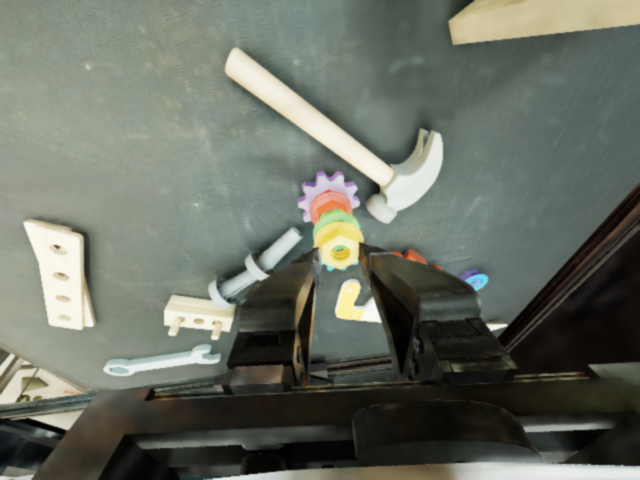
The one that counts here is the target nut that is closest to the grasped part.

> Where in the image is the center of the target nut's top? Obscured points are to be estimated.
[336, 233]
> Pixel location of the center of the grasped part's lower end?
[338, 242]
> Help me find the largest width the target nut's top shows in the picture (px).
47 px
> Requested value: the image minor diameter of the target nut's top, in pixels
37 px
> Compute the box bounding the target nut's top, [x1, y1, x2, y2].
[313, 212, 360, 251]
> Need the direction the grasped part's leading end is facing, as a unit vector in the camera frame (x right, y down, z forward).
[-0.01, -0.53, 0.85]
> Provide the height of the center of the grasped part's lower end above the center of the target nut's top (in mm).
11 mm
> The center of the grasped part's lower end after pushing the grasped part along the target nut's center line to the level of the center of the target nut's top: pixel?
[336, 233]
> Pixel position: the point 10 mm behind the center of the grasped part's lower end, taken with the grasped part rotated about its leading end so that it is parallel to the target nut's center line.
[341, 252]
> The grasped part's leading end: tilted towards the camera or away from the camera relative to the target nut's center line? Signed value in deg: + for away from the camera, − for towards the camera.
8
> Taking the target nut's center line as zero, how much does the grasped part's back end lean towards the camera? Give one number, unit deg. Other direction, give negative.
8
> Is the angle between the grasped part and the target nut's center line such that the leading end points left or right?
Right
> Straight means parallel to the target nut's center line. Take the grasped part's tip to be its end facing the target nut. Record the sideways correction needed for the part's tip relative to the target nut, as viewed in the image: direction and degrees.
Left, 4°
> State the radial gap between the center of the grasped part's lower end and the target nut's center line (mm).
0 mm
